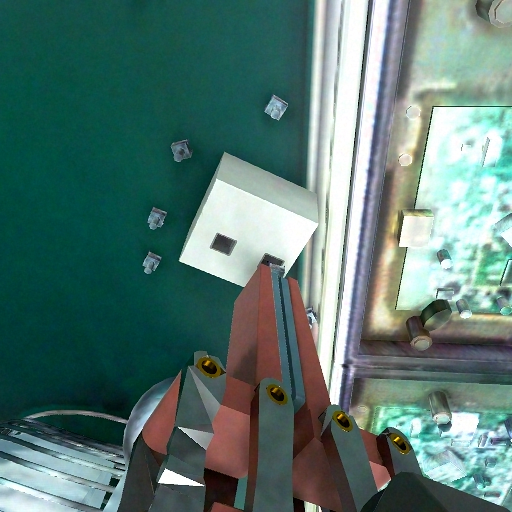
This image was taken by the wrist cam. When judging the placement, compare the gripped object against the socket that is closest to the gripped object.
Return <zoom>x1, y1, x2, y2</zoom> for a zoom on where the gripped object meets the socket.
<zoom>230, 220, 330, 320</zoom>
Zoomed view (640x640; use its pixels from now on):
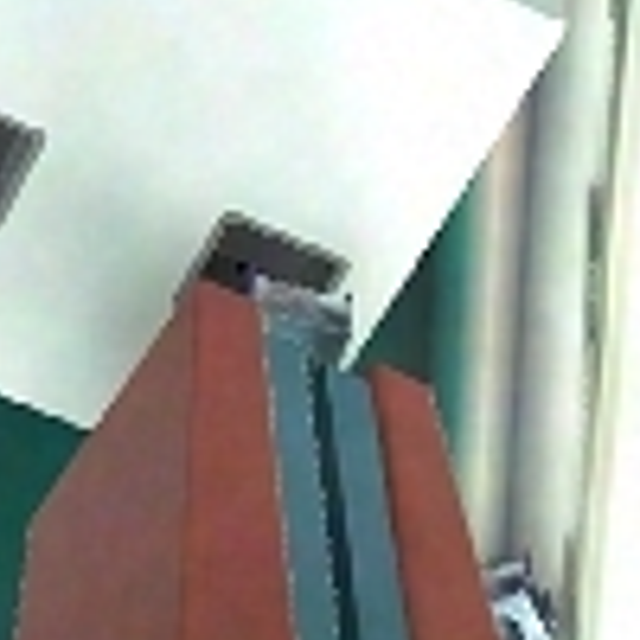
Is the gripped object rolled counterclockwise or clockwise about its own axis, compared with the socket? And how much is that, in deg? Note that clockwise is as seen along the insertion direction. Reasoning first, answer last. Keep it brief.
Across its leading end, its midline runs from (234, 297) to (335, 327)
Matched to the socket, that would run from (236, 293) to (333, 331)
So it's rolled about 5° counterclockwise
Answer: Counterclockwise, 5°
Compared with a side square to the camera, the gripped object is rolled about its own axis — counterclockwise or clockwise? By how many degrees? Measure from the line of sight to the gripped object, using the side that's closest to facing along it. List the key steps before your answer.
Across its leading end, its midline runs from (234, 297) to (335, 327)
Square to the camera, that would run from (231, 313) to (338, 311)
So it's rolled about 21° clockwise
Answer: Clockwise, 21°
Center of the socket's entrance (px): (261, 283)
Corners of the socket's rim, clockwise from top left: (230, 219), (340, 265), (290, 345), (183, 300)
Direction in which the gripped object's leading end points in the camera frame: [0.02, -0.55, 0.84]
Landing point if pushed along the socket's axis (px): (286, 280)
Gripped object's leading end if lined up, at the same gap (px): (258, 315)
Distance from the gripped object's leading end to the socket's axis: 1.6 mm
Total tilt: 3°
